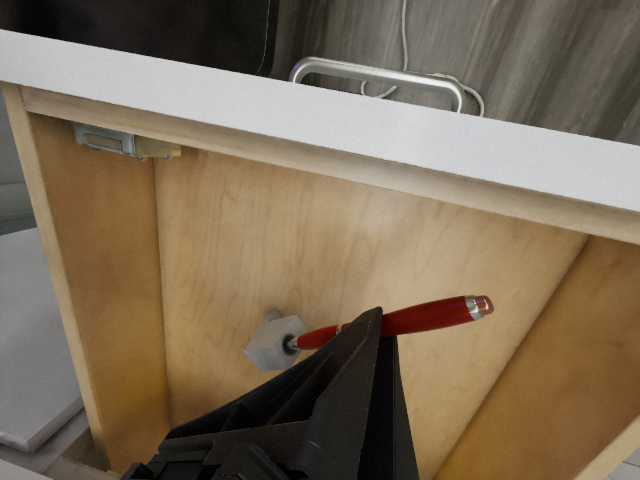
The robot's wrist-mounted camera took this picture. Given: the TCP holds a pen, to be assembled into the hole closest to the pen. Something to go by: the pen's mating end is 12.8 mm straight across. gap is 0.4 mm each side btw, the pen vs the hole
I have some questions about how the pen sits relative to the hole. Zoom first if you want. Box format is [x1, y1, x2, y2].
[250, 290, 350, 390]
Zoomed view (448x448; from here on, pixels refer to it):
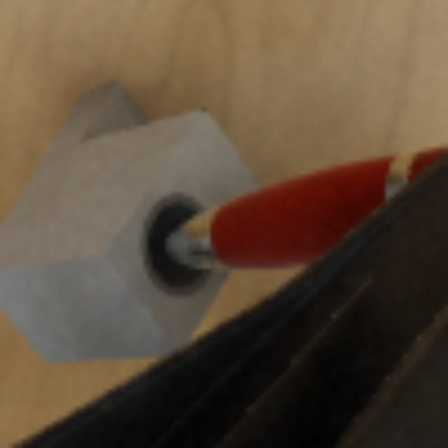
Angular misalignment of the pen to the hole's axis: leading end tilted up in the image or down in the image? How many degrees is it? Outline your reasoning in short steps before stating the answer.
Leading end at (173, 247)
30 mm back along its center line: (299, 222)
If it were straight, that would be at (299, 228)
The difference has a component of 5.9 px up in the image
At about 7.15 px/mm, that's 5.9 / 7.15 = 0.8 mm
Its rear end leans asin(0.8 / 30) = 2° that way, so its leading end points down in the image
=> down, 2°
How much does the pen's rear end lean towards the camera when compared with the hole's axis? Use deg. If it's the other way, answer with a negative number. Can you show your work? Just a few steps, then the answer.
Leading end at (173, 247)
30 mm back along its center line: (299, 222)
If it were straight, that would be at (299, 228)
The difference has a component of 0.8 px farther from the camera
At about 4.69 px/mm, that's 0.8 / 4.69 = 0.2 mm
Its rear end leans asin(0.2 / 30) = 0° that way
=> 0
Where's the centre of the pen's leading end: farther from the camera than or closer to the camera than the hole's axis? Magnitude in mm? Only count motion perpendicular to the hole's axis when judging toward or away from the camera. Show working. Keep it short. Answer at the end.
Leading end at (173, 247), hole at (179, 244)
Gap along the axis ≈ 3.9 mm
Pushed straight in, it lands at (159, 249)
Its miss has a component of 20.6 px closer to the camera
Scale that way ≈ 4.63 px/mm
Offset = 20.6 / 4.63 = 4.4 mm
=> closer, 4.4 mm
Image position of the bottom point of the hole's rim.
(183, 287)
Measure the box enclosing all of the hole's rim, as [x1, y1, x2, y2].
[148, 202, 209, 287]
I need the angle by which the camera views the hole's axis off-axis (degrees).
39°
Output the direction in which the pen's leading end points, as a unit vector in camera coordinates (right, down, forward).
[-0.71, 0.38, 0.59]
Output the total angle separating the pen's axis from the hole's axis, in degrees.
2°
